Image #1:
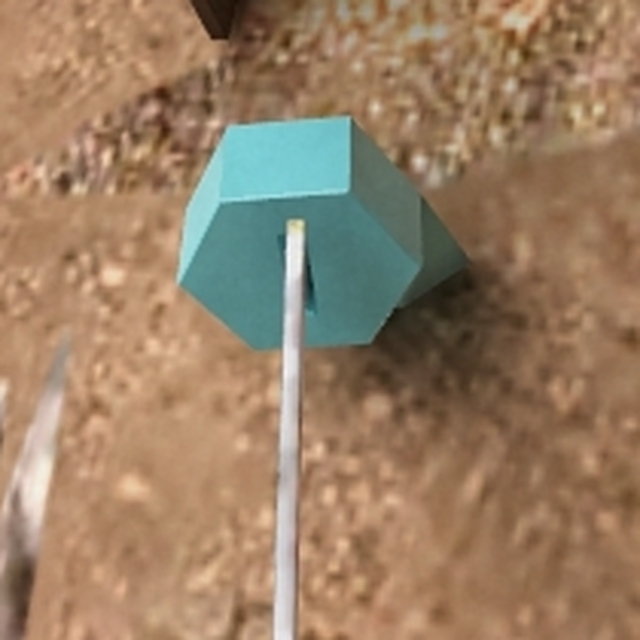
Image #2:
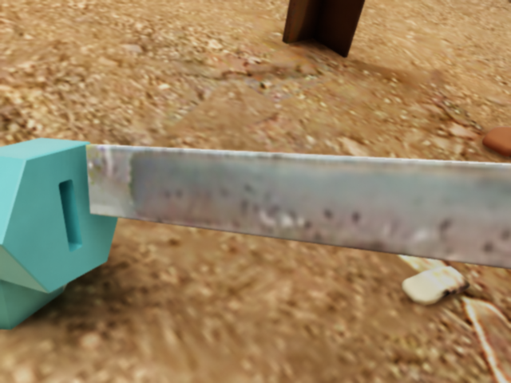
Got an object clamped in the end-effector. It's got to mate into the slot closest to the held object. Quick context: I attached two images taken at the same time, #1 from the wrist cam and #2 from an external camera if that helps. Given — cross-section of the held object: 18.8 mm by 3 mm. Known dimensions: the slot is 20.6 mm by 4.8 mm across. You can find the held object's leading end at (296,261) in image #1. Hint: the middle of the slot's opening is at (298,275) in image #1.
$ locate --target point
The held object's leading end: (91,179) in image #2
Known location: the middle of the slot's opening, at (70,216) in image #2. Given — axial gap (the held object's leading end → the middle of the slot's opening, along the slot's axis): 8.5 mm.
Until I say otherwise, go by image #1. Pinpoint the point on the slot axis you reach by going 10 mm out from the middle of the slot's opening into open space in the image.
(296,315)
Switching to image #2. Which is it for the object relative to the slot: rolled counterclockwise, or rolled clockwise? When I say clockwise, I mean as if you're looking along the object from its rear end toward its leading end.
clockwise
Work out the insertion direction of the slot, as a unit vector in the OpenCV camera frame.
[-0.88, -0.11, 0.46]
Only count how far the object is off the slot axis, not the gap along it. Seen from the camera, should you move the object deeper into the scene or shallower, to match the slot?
Deeper
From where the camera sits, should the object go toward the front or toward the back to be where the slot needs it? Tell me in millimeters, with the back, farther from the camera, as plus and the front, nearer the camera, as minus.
+3 mm
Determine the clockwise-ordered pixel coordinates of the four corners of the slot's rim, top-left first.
(58,183), (72,178), (82,246), (69,252)
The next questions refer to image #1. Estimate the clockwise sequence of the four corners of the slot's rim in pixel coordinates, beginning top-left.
(276,234), (304,232), (318,315), (292,316)
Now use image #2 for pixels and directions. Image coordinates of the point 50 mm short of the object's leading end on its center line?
(256,193)
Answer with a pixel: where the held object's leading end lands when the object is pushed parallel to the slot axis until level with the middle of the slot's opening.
(68,176)
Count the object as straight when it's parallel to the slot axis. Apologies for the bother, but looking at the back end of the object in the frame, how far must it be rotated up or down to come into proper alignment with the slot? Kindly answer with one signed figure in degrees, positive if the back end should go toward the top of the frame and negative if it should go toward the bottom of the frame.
-2°
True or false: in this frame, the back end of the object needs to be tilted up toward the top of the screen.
False
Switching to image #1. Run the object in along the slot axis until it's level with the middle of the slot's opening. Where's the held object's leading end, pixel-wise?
(298,228)
